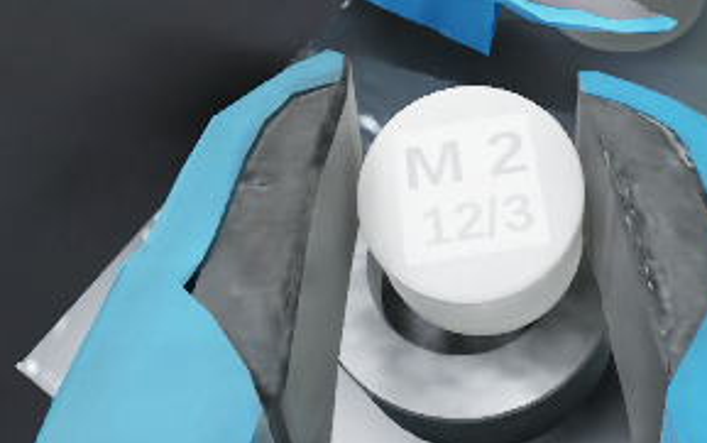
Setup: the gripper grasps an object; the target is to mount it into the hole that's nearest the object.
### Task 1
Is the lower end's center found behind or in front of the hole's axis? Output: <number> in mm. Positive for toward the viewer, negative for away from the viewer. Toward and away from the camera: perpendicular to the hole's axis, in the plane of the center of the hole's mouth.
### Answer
+2
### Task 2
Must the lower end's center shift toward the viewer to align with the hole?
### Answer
No
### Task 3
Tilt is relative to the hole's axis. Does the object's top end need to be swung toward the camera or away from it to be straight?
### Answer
The top end needs to be swung away from the camera.
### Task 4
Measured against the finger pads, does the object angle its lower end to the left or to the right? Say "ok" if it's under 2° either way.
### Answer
ok
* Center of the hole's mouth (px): [463, 254]
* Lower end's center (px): [480, 230]
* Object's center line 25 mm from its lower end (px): [469, 189]
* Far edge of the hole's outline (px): [440, 171]
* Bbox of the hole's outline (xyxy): [366, 168, 563, 355]
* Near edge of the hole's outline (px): [489, 351]
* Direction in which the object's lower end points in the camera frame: [0.10, 0.45, 0.89]
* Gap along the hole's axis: 13 mm
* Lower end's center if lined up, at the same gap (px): [455, 228]
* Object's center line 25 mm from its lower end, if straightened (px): [465, 169]
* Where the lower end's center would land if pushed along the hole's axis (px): [487, 255]
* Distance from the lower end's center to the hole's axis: 5 mm
